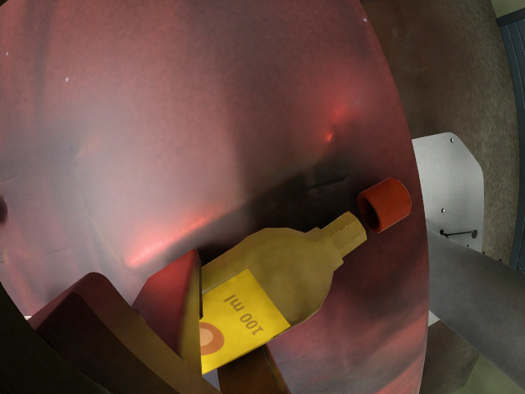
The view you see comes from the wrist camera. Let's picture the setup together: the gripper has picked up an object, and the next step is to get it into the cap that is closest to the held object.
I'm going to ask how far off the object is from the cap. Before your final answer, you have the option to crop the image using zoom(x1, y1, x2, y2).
zoom(210, 130, 430, 350)
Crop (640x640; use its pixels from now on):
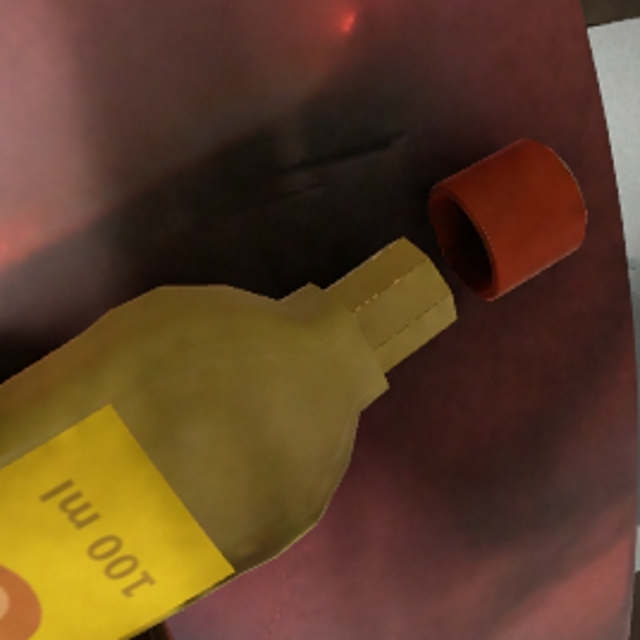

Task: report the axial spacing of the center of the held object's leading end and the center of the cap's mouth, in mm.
8.7 mm

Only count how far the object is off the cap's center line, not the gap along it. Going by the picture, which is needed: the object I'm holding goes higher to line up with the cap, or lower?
higher

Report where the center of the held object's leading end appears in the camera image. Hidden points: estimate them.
(424, 279)

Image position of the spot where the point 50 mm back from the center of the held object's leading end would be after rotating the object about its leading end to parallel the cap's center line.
(123, 428)

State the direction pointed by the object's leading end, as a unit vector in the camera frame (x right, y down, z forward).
[0.84, -0.54, 0.08]

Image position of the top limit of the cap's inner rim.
(434, 196)

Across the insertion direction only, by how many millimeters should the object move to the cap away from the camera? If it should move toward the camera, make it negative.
+2.0 mm

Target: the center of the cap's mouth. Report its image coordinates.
(460, 244)

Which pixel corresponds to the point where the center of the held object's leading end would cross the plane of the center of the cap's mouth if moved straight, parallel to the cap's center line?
(470, 253)

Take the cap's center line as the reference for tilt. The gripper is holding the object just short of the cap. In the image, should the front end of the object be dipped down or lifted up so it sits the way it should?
down

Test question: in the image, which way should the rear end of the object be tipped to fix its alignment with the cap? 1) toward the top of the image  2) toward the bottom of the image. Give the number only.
1

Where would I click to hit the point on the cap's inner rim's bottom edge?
(485, 293)

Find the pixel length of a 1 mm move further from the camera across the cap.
2.3
